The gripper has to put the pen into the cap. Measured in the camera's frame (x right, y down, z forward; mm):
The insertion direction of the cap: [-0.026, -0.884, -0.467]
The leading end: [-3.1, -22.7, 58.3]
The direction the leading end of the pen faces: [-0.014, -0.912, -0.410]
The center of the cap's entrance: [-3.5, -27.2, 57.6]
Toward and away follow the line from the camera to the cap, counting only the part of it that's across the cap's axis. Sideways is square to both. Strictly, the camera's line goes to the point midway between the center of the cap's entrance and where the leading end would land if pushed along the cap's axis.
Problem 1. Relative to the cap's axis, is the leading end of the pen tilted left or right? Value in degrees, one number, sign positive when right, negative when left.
1
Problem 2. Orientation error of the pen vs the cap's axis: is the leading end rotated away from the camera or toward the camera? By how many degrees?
Away, 4 deg
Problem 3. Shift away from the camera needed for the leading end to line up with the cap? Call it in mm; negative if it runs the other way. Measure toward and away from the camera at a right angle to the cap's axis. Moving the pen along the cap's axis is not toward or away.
1.5
